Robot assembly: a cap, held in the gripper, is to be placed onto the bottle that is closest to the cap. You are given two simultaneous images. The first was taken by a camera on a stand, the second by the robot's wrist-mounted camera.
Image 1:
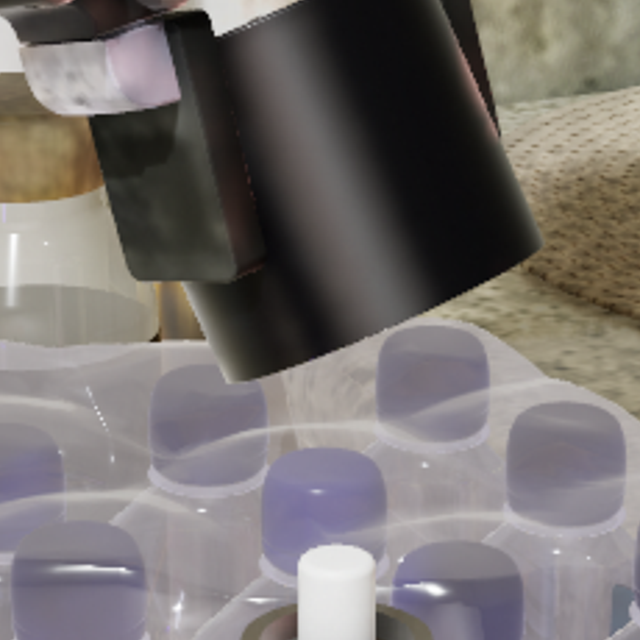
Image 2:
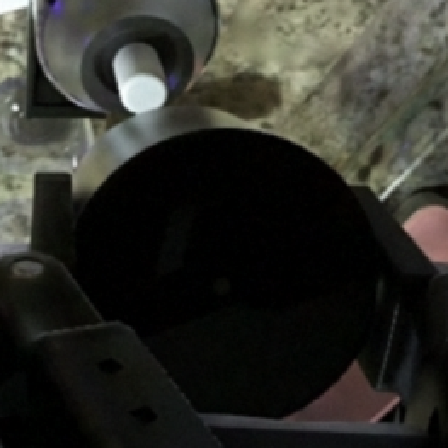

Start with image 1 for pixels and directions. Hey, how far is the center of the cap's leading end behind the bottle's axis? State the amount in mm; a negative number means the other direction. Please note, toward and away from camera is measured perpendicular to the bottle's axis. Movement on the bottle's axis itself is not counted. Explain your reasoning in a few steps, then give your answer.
Image 1: leading end at x=386, y=312, bottle at x=336, y=557
Image 2: leading end at x=180, y=224, bottle at x=144, y=95
Let g be the gap along the axis, d the offset away from image 1's camera, and s the offset to the right in image 1
s ≈ 7.5 mm
In image 1 it looks 36.4 mm out along the axis: 0.91 g + 0.41 d = 36.4
In image 2 it looks 0.1 mm across the axis (right is positive): 0.95 d + 0.32 s = 0.1
Solving: g = 41.1 mm, d = -2.4 mm
Final answer: -2.4

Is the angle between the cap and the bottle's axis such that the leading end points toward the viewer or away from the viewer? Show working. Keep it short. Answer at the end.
If it were straight, the cap would be seen about 71° from end-on
It's seen about 85° from end-on
Its tail end leans 85 - 71 = 14° away from the viewer, so its leading end points toward the viewer
Final answer: toward

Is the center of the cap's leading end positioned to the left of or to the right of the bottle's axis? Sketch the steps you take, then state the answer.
Leading end at x=386, y=312, bottle at x=336, y=557
Gap along the axis ≈ 40.9 mm
Pushed straight on, it lands at x=385, y=563
Its miss has a component of 49.0 px to the right
Scale that way ≈ 6.51 px/mm
Offset = 49.0 / 6.51 = 7.5 mm
Final answer: right

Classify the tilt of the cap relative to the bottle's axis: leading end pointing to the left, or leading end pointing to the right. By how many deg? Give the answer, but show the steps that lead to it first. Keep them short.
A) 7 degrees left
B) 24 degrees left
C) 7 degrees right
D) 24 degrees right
Leading end at x=386, y=312
30 mm back along its center line: x=302, y=124
If it were straight, that would be at x=386, y=115
The difference has a component of 84.5 px to the left
At about 6.9 px/mm, that's 84.5 / 6.9 = 12.2 mm
Its tail end leans asin(12.2 / 30) = 24° that way, so its leading end points to the right
Final answer: D
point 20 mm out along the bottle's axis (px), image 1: x=336, y=436
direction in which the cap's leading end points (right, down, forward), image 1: [0.39, 0.90, 0.21]
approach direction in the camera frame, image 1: [-0.04, 0.91, 0.42]
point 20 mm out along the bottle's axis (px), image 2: x=157, y=141
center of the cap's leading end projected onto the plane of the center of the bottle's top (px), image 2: x=152, y=121

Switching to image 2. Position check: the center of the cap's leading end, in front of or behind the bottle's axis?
behind

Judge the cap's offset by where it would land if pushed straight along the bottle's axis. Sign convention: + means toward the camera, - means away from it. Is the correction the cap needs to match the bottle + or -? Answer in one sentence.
The correction is +.

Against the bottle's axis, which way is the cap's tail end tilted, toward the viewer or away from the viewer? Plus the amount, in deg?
27 degrees toward

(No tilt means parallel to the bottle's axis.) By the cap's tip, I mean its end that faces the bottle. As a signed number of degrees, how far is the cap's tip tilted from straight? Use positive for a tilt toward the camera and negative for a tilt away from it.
-27°
